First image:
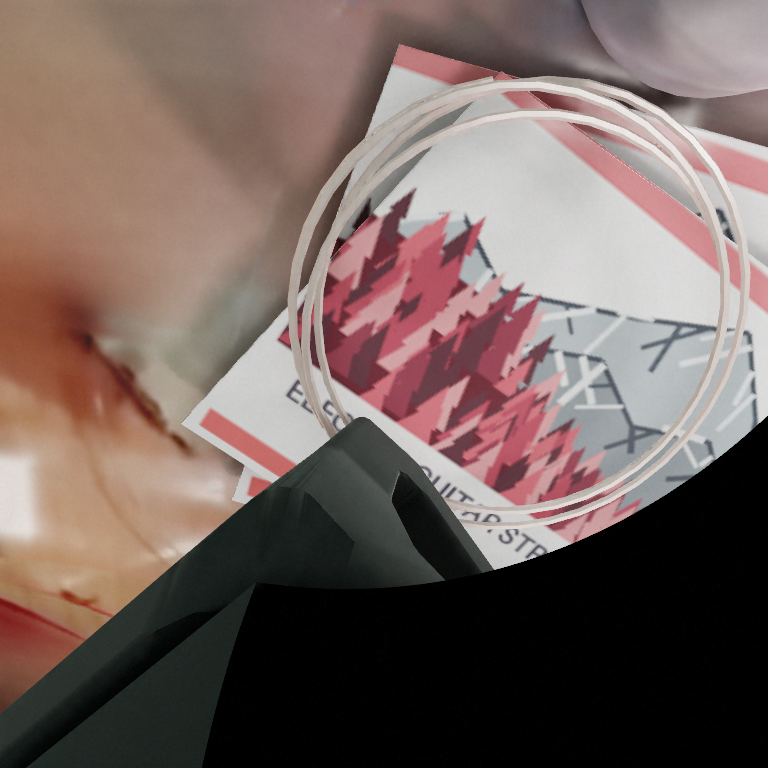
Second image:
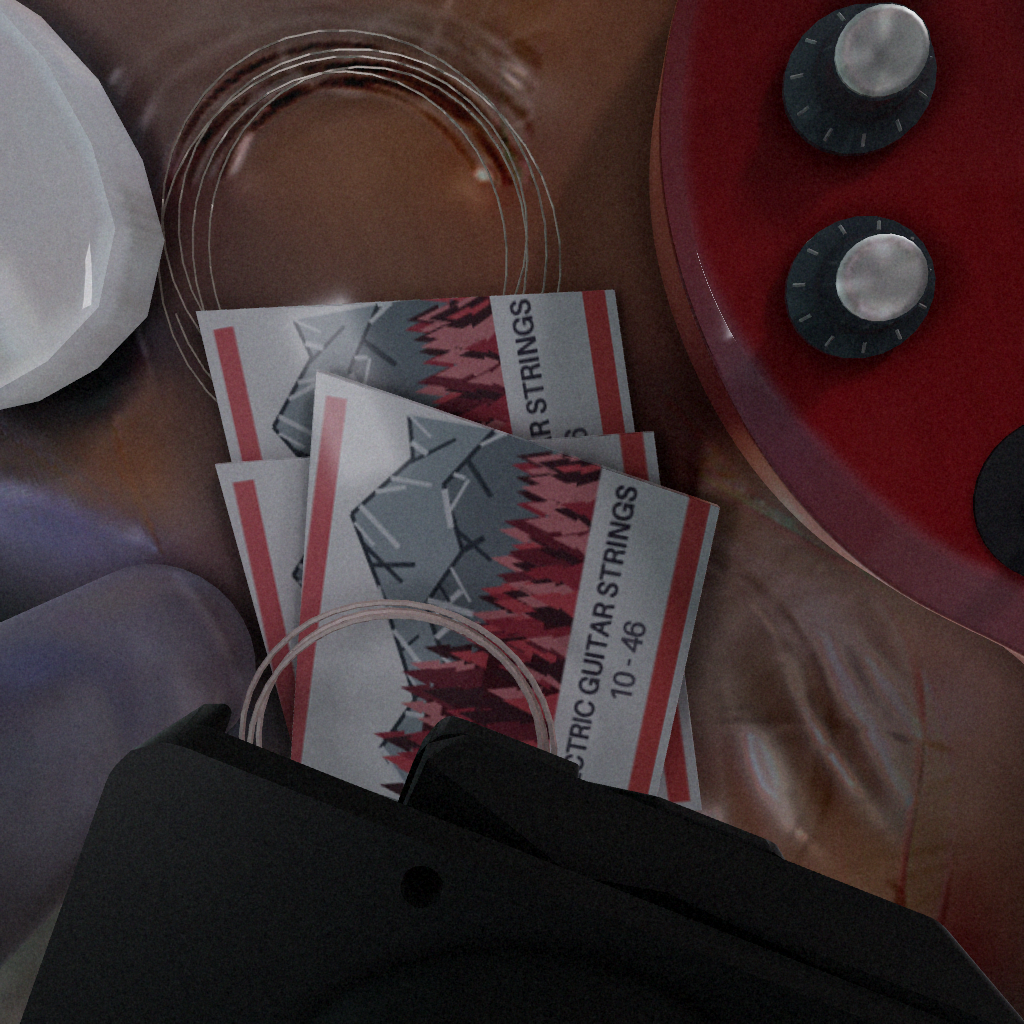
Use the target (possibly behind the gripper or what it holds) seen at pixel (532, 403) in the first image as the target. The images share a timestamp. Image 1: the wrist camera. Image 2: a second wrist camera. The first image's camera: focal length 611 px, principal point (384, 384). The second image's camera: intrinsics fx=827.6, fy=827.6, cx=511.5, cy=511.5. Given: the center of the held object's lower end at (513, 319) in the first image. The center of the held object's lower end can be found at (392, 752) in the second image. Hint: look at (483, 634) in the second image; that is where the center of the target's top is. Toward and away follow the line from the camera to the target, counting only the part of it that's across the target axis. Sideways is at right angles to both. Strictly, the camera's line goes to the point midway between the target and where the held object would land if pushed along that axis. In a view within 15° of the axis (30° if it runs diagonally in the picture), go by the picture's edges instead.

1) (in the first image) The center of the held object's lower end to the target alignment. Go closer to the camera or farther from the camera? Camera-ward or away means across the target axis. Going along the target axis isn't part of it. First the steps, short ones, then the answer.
The first image: leading end at (513, 319), target at (532, 403)
The second image: leading end at (392, 752), target at (483, 634)
Let g be the gap along the axis, d the offset away from the first image's camera, and s the offset to the right in the first image
s ≈ 3.7 mm
In the first image it looks -12.8 mm out along the axis: 0.41 g + 0.91 d - 0.03 s = -12.8
In the second image it looks 30.8 mm out along the axis: 0.34 g - 0.91 d - 0.24 s = 30.8
Solving: g = 25.3 mm, d = -25.4 mm
Answer: Farther
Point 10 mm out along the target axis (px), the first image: (541, 423)
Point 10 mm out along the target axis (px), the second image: (478, 648)
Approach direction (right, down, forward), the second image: [0.08, -0.18, 0.98]
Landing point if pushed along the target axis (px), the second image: (415, 705)
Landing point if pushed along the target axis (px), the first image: (493, 287)
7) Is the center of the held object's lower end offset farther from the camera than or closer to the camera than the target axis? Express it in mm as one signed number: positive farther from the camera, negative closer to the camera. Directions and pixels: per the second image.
24.2
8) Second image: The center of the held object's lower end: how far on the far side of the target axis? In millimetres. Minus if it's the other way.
24.2
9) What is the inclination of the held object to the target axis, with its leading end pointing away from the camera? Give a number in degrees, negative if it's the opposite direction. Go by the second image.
1
